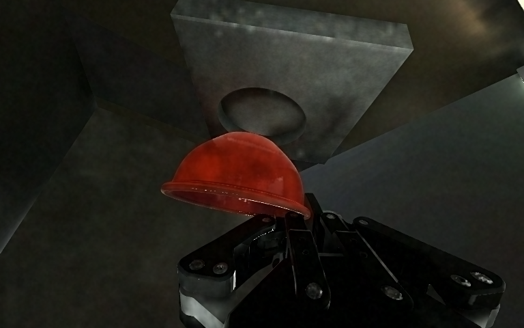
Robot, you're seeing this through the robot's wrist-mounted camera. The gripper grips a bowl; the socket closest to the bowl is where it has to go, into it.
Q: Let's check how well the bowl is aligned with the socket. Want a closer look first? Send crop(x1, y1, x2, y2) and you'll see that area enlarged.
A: crop(170, 50, 350, 230)
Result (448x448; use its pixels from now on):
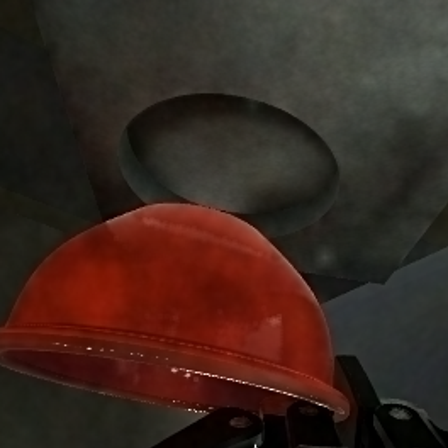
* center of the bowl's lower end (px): (197, 236)
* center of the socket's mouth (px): (227, 180)
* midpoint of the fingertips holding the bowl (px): (320, 381)
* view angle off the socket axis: 53°
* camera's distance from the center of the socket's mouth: 18.4 cm
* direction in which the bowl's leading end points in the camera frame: [0.16, -0.93, 0.33]
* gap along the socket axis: 25.2 mm
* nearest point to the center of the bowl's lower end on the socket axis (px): (216, 239)
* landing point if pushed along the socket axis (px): (210, 178)
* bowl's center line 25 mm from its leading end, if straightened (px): (183, 303)
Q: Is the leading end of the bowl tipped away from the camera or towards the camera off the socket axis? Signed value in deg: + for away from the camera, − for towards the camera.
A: -7
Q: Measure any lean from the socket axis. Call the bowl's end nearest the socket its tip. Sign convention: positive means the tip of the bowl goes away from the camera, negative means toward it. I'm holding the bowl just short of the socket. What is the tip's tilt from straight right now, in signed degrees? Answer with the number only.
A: -7
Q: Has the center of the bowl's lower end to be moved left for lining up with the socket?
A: no
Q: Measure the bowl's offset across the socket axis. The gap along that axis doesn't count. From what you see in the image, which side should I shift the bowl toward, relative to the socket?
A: The right
